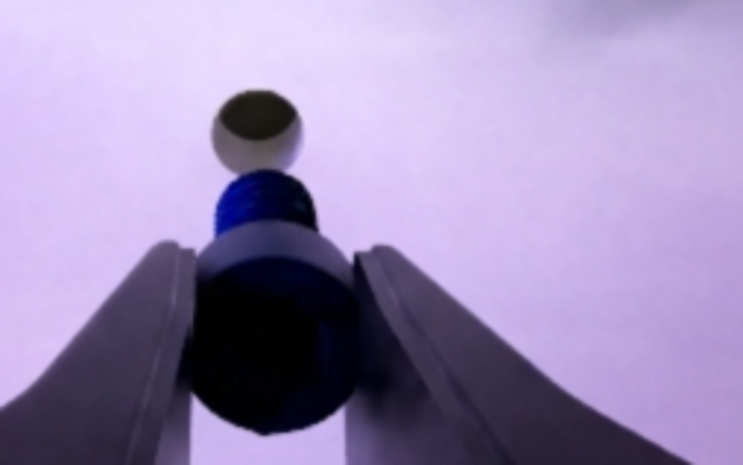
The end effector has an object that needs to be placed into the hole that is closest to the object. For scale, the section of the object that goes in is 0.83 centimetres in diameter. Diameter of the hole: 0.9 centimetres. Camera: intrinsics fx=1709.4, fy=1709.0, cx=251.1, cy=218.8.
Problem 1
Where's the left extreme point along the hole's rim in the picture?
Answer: (212, 137)
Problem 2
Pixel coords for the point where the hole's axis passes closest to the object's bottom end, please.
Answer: (263, 233)
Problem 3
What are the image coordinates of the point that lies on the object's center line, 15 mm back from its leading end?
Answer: (267, 279)
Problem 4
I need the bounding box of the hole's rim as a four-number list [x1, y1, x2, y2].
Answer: [212, 90, 303, 178]
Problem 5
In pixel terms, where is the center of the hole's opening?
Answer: (258, 134)
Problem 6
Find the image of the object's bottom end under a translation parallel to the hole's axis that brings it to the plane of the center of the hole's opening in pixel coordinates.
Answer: (259, 118)
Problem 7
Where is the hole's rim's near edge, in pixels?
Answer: (256, 89)
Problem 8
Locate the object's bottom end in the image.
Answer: (265, 215)
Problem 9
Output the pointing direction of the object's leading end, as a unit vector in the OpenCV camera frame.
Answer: [0.00, -0.32, 0.95]
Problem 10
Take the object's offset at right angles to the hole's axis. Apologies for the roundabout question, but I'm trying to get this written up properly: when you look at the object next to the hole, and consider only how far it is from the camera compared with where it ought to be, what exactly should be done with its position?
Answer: Move it farther from the camera
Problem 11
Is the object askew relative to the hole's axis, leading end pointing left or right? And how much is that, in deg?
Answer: 1° right
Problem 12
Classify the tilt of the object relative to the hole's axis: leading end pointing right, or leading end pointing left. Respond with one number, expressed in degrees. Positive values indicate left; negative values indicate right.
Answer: -1
